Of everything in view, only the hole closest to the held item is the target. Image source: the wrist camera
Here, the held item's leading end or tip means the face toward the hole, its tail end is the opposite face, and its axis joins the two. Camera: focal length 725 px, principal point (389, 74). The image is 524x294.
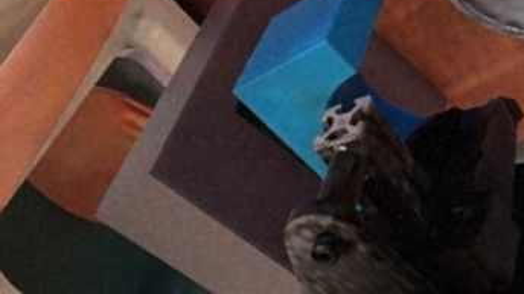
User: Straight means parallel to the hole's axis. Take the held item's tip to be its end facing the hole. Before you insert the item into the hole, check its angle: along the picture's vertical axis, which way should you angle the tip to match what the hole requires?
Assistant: Down

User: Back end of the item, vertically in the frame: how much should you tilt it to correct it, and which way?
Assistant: 7°, up

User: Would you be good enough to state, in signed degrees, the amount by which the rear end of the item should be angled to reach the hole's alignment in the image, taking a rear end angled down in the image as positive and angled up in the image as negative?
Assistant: -7°

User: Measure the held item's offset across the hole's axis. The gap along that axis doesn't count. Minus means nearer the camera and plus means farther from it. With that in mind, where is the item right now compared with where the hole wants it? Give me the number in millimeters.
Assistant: -33.3 mm

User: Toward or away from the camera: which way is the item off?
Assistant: Toward the camera

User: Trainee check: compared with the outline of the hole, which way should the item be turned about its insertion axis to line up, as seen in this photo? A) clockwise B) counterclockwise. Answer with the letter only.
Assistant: B

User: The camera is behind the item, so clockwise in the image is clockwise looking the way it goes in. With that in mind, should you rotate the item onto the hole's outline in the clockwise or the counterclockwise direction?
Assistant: Rotate it in the counterclockwise direction.

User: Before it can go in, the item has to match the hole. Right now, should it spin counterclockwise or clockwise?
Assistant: counterclockwise
